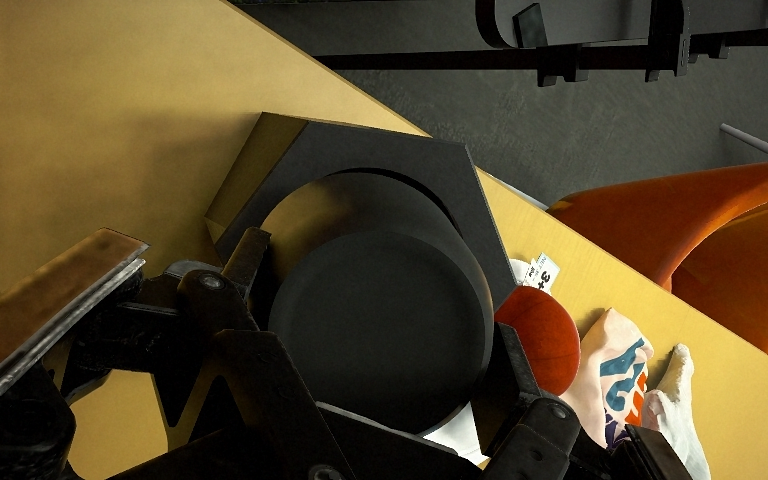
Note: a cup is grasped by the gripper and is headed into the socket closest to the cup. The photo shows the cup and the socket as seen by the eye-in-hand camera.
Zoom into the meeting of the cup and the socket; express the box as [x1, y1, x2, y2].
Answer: [200, 50, 550, 400]
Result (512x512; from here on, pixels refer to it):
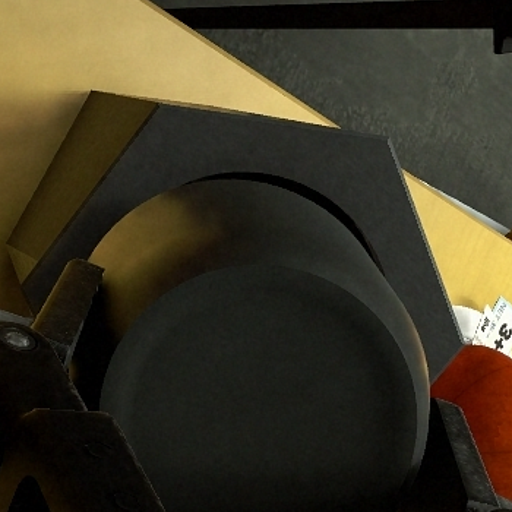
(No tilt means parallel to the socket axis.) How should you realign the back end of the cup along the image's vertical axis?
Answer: Tilt it down
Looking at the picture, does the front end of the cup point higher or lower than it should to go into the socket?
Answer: lower
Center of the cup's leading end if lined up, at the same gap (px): (249, 342)
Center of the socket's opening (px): (246, 316)
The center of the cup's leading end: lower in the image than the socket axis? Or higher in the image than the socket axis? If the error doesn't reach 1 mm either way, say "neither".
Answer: neither
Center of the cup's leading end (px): (233, 340)
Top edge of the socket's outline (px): (246, 168)
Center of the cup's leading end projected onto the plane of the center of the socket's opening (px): (232, 314)
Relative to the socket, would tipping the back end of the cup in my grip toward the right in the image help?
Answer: No
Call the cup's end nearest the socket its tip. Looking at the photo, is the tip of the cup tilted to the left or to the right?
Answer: To the left.
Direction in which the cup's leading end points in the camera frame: [-0.10, -0.12, 0.99]
